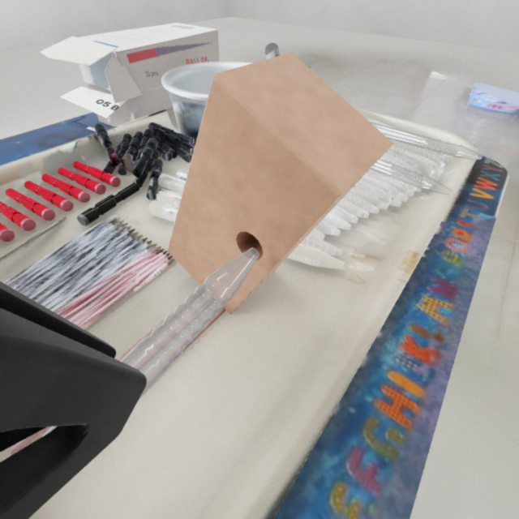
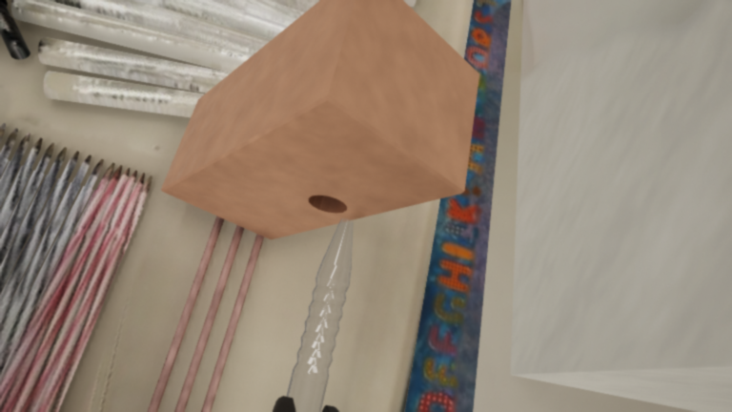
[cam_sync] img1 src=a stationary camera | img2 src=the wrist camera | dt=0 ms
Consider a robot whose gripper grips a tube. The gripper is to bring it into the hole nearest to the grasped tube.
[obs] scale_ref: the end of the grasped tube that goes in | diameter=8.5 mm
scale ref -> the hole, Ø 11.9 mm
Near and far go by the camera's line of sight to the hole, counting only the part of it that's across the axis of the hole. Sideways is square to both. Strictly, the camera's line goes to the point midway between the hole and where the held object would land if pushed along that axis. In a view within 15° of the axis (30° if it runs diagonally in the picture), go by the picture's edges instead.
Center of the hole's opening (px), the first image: (249, 246)
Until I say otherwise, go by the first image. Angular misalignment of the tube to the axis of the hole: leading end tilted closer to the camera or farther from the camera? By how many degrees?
Closer, 4 degrees
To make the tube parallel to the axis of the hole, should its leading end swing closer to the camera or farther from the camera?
Farther
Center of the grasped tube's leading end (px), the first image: (254, 251)
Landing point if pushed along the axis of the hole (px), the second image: (350, 205)
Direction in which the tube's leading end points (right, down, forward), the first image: [0.58, -0.62, 0.53]
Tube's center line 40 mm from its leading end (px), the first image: (162, 346)
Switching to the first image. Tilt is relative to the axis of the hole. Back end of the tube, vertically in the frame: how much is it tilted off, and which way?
4°, down
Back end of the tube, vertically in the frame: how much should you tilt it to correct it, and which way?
4°, up
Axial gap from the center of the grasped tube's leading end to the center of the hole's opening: 4.8 mm
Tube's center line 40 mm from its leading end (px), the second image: (313, 365)
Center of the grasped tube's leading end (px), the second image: (347, 220)
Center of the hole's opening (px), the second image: (327, 204)
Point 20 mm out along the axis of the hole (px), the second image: (311, 268)
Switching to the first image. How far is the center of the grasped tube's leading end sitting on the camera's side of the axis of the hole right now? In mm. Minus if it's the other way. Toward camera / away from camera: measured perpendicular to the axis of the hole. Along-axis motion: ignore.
6.8
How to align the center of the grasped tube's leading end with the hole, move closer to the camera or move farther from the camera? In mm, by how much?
Farther, 6.8 mm
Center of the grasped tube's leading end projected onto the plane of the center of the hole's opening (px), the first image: (263, 244)
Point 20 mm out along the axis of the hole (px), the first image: (209, 279)
